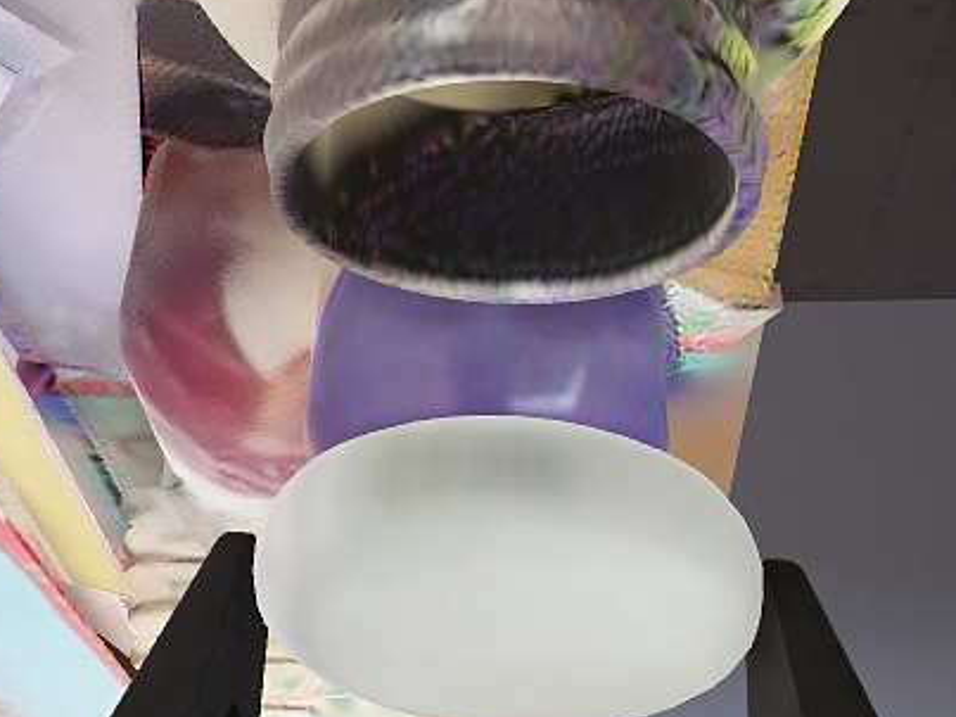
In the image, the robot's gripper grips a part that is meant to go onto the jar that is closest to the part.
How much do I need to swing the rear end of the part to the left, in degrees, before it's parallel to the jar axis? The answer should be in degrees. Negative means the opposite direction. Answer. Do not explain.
-0.7

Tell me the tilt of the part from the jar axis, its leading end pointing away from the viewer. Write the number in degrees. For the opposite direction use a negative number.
11.9

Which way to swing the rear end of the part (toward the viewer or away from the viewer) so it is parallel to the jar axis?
away

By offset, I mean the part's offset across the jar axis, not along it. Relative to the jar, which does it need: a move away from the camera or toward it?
toward

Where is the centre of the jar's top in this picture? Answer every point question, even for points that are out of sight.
[511, 205]

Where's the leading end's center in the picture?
[506, 517]

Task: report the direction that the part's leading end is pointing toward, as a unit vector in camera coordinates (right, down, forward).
[0.08, -0.76, 0.64]

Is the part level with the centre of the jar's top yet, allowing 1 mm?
no

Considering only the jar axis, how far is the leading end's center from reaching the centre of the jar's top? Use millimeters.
24.6 mm

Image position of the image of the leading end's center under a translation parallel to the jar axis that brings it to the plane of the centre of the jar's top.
[510, 302]
